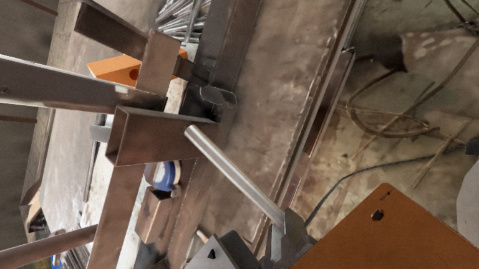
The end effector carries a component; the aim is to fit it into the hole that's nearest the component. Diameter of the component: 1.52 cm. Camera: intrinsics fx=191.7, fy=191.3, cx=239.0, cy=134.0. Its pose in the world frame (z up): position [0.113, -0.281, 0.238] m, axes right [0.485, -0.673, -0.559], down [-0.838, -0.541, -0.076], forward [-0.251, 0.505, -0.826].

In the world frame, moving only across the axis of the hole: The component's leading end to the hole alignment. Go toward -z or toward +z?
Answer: +z
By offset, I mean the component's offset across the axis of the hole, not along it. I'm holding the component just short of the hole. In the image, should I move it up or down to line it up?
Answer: up
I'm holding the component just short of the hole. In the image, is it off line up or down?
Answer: down
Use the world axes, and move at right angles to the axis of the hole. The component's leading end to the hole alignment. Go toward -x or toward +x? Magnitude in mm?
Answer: +x, 5 mm
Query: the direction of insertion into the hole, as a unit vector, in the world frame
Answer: [0.00, 1.00, 0.00]
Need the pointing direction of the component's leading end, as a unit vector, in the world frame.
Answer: [0.09, 0.98, 0.17]
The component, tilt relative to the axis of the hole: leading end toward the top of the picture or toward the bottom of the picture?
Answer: up
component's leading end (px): (189, 129)
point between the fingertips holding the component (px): (285, 223)
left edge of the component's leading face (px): (183, 133)
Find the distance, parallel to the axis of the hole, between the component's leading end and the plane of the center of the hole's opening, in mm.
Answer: Can't tell exactly at this size: about 126 to 160 mm. A closer look would settle it.
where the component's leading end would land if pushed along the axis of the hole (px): (137, 78)
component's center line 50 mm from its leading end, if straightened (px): (218, 157)
